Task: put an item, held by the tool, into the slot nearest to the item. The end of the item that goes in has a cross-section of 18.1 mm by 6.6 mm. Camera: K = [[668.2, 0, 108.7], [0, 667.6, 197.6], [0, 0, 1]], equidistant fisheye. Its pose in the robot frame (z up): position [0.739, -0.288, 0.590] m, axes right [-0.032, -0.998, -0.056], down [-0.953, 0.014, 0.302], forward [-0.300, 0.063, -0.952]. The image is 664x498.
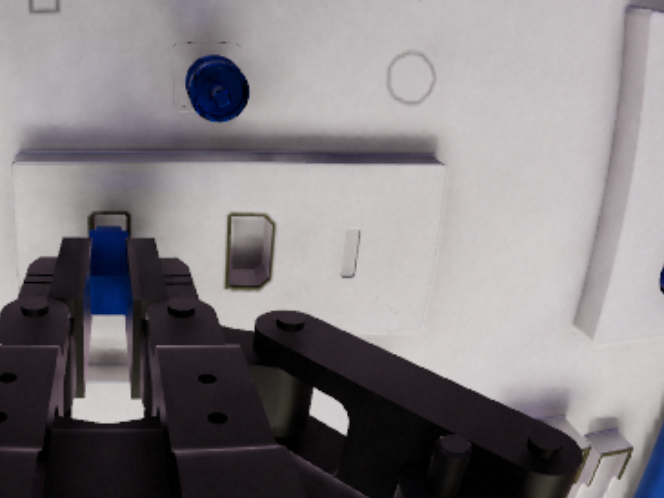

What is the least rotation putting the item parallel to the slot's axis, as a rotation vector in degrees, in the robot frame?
[-4, -5, 0]
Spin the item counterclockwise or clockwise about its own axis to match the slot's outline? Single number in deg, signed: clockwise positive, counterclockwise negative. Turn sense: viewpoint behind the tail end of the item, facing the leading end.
1
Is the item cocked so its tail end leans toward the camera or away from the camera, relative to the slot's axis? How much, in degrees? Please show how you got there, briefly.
If it were straight, the item would be seen about 23° from end-on
It's seen about 18° from end-on
Its tail end leans 23 - 18 = 5° toward the camera, so its leading end points away from the camera
So: Toward, 5°
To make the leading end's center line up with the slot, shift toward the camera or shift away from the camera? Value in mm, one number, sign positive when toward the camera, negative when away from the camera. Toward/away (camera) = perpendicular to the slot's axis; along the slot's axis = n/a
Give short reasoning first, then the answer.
Leading end at [109, 259], slot at [110, 251]
Gap along the axis ≈ 3.9 mm
Pushed straight in, it lands at [110, 253]
Its miss has a component of 1.7 px away from the camera
Scale that way ≈ 3.5 px/mm
Offset = 1.7 / 3.5 = 0.5 mm
So: 0.5
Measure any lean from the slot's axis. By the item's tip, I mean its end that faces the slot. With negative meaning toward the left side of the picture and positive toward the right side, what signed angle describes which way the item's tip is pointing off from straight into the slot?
-3°
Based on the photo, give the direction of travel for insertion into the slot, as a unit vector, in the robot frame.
[0.00, 0.00, -1.00]
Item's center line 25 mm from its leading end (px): [110, 293]
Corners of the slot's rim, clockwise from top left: [93, 215], [126, 215], [127, 286], [95, 286]
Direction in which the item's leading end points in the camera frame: [-0.01, -0.22, 0.97]
